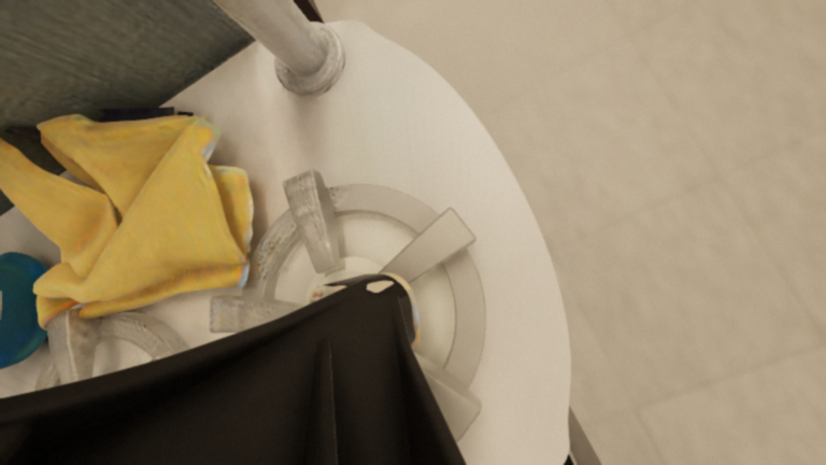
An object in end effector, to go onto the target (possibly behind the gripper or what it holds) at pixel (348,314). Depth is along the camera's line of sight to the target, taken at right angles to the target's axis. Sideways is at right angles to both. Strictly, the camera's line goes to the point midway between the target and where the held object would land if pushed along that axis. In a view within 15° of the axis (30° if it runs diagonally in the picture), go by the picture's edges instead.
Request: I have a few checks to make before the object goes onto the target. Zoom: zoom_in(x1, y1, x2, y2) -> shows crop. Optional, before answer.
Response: zoom_in(230, 85, 610, 465)
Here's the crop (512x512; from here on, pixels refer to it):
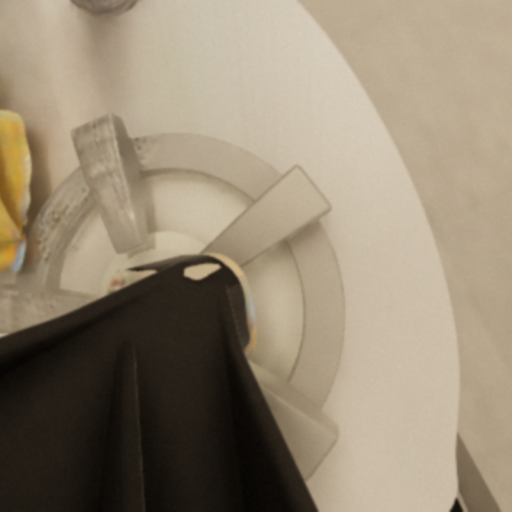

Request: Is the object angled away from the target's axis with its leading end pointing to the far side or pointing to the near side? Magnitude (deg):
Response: Near side, 28 deg

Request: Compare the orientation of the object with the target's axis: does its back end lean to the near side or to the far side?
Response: Far side

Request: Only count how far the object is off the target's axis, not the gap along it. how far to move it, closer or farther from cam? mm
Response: farther, 29 mm

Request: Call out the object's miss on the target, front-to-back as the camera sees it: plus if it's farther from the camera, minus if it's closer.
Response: -29 mm
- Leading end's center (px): (216, 304)
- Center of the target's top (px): (159, 309)
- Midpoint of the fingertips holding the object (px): (179, 304)
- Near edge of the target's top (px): (211, 283)
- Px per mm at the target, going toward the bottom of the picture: 2.8
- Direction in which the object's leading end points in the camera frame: [0.60, -0.16, 0.78]
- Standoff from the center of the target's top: 25 mm
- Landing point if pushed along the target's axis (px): (238, 291)
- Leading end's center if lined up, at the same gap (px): (124, 324)
